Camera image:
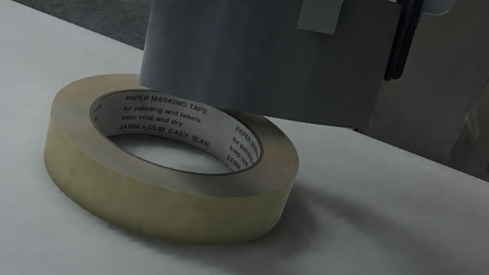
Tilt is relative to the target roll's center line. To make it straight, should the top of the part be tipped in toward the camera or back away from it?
It should be tipped 17 degrees in toward the camera.
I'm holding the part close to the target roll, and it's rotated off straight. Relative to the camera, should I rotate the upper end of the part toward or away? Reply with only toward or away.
toward
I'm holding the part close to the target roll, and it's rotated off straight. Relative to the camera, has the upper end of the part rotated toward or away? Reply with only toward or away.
away
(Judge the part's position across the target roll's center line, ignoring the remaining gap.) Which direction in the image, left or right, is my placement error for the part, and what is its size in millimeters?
Right, 29 mm
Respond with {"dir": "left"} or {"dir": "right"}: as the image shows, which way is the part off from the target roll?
{"dir": "right"}
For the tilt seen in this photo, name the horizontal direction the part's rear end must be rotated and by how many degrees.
Right, 5°
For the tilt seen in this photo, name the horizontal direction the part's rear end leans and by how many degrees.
Left, 5°
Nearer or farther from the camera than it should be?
nearer
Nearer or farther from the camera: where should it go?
farther
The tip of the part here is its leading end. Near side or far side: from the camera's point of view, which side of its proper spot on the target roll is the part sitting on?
Near side
